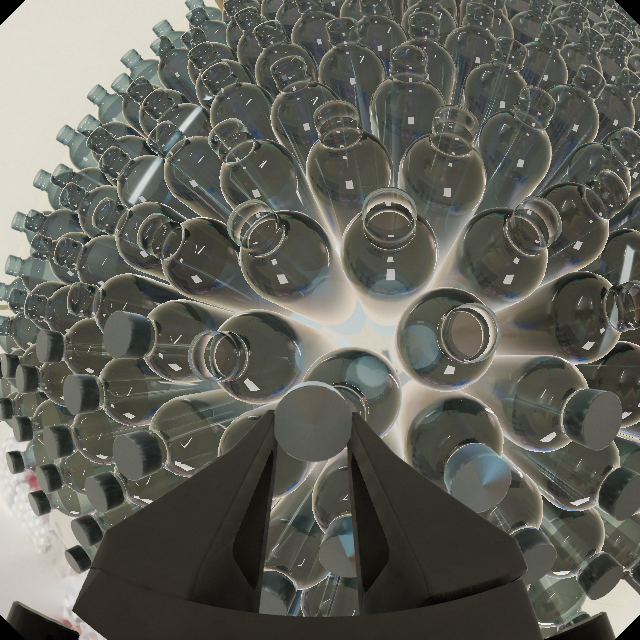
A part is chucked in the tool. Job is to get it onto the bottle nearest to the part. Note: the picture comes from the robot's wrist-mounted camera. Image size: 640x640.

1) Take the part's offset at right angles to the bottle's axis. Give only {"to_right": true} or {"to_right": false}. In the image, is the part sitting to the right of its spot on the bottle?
{"to_right": false}
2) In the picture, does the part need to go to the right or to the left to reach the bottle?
It needs to go to the right.
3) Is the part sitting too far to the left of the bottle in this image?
Yes
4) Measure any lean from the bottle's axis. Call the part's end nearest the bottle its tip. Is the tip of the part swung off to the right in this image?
No.
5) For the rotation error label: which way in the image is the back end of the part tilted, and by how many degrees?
Right, 13.5°
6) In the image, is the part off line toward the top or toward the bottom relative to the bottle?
Toward the top
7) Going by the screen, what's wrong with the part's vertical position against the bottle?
It's high
